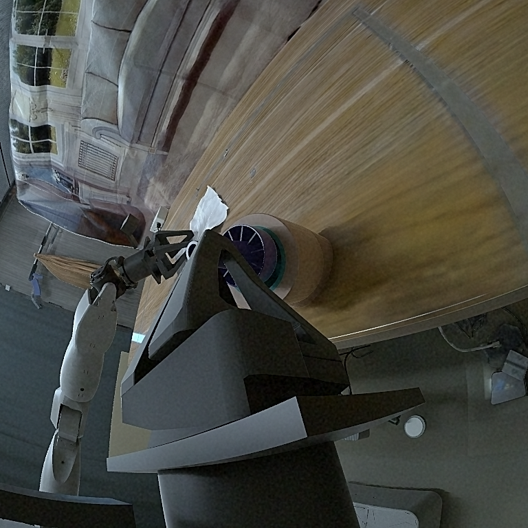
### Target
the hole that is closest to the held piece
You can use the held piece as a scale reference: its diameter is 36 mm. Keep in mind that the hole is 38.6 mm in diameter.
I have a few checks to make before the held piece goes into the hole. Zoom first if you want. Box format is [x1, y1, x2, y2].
[200, 200, 330, 330]
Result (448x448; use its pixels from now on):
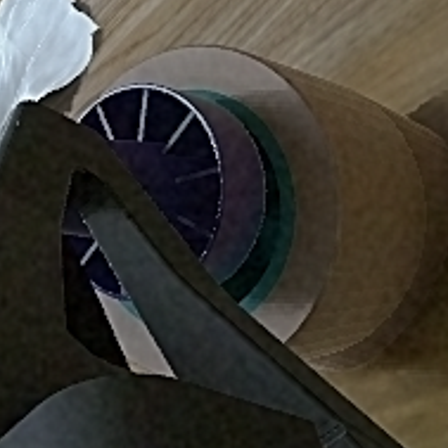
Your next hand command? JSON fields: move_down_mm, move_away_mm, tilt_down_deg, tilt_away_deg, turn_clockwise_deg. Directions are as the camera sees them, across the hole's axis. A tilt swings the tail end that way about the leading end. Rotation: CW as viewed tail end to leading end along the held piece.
{"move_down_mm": 2.8, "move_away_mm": 0.4, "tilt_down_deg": 1, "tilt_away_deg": -1, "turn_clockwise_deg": 0}
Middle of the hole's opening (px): [184, 212]
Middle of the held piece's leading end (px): [185, 196]
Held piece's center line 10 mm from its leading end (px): [151, 193]
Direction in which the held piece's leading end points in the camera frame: [0.54, 0.03, 0.84]
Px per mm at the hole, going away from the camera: 4.7
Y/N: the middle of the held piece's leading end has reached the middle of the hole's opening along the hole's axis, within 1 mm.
Yes
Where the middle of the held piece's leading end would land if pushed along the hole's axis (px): [187, 196]
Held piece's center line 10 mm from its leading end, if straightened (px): [152, 194]
